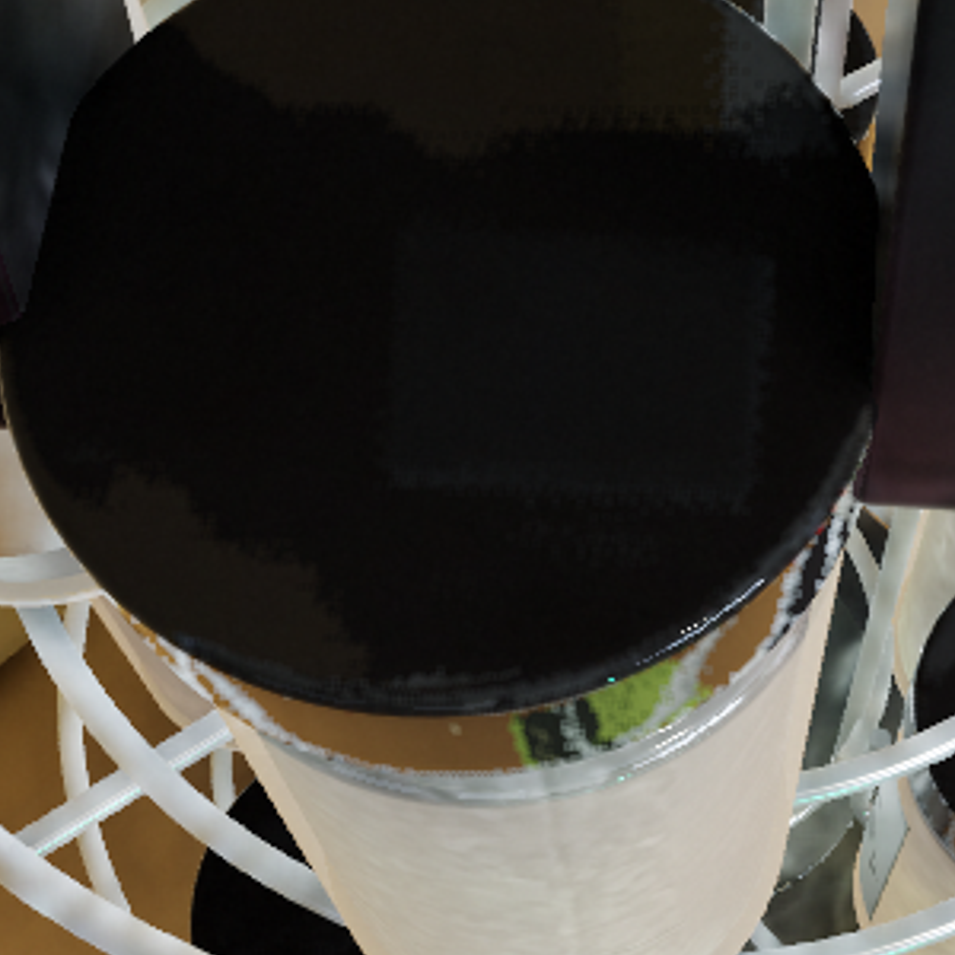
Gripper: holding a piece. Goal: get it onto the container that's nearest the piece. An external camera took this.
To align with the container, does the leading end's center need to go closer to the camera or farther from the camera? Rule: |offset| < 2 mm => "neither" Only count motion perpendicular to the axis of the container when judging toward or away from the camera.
neither
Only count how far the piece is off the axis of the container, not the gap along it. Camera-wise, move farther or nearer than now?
Farther
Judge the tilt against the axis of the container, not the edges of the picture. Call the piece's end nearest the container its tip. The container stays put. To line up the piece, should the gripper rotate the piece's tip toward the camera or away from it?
Rotate the tip 4° toward the camera.
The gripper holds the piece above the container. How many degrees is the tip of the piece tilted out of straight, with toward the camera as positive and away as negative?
-4°
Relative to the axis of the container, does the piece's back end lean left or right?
left
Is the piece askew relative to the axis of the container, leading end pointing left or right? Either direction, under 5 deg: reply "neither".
neither
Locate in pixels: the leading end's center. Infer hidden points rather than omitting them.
x=478, y=386
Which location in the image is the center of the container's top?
x=499, y=457
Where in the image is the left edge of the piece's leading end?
x=67, y=454
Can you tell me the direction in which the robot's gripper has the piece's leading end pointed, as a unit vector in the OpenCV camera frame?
[-0.05, 0.37, 0.93]
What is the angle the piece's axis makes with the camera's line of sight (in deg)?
26
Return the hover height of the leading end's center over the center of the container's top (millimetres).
10
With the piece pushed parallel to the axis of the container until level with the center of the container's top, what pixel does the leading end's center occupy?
x=493, y=469
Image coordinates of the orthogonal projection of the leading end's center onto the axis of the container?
x=486, y=373
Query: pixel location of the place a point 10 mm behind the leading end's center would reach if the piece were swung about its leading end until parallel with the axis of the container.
x=462, y=288
